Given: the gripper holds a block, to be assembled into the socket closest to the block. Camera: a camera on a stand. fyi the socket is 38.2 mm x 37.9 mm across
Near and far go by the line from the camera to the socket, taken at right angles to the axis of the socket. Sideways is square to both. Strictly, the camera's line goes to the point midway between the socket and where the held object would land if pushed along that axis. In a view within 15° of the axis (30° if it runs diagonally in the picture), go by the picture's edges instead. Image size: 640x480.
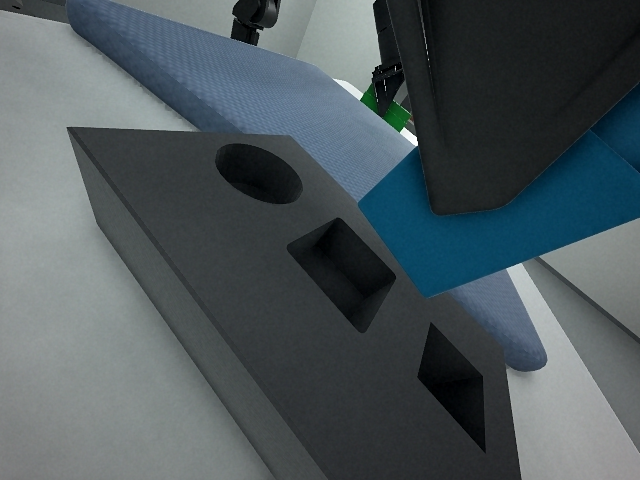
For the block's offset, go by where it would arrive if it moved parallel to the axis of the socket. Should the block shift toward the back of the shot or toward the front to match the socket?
Toward the front
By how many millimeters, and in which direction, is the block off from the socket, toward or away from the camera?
5.0 mm away from the camera
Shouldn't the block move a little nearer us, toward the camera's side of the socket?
Yes
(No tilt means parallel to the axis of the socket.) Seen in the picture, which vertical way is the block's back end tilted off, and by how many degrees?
Down, 5°
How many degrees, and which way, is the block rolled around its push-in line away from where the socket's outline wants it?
9° clockwise.
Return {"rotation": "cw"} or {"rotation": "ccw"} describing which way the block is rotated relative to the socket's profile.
{"rotation": "cw"}
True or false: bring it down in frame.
False
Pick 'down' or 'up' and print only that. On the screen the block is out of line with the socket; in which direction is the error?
down
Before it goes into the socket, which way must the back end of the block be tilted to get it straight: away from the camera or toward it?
The back end must be tilted 2° away from the camera.
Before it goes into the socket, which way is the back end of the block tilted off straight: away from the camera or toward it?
The back end is tilted 2° toward the camera.
